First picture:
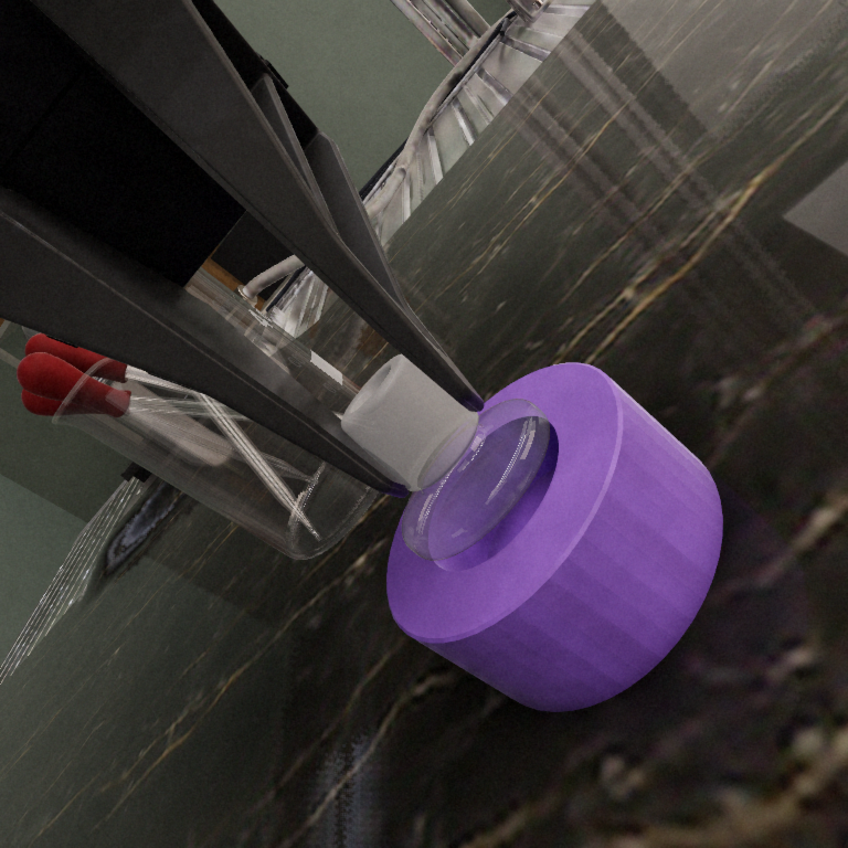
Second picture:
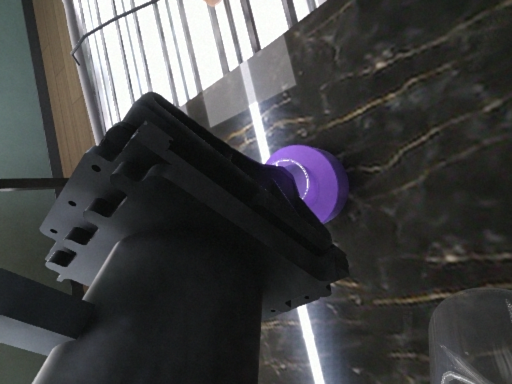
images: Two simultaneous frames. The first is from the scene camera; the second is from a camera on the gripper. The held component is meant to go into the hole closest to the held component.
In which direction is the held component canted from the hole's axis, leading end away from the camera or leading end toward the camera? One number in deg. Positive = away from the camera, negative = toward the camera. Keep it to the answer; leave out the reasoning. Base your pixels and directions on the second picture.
1

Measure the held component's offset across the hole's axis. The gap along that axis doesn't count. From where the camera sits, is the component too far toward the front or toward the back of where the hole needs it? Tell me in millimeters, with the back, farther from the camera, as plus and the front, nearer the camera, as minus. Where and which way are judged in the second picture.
+3.6 mm

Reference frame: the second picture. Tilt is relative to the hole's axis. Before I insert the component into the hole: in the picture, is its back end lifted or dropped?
Dropped
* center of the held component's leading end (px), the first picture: x=483, y=486
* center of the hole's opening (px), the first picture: x=489, y=490
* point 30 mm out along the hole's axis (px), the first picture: x=382, y=409
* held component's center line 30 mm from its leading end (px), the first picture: x=372, y=390
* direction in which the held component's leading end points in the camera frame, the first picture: [0.73, 0.63, 0.25]
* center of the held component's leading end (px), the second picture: x=286, y=182
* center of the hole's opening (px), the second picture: x=294, y=188
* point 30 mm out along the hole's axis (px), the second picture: x=276, y=190
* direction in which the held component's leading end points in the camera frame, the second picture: [0.51, -0.19, 0.84]
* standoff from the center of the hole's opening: 5.2 mm
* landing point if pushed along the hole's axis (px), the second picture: x=289, y=182
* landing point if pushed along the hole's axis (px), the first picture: x=501, y=499
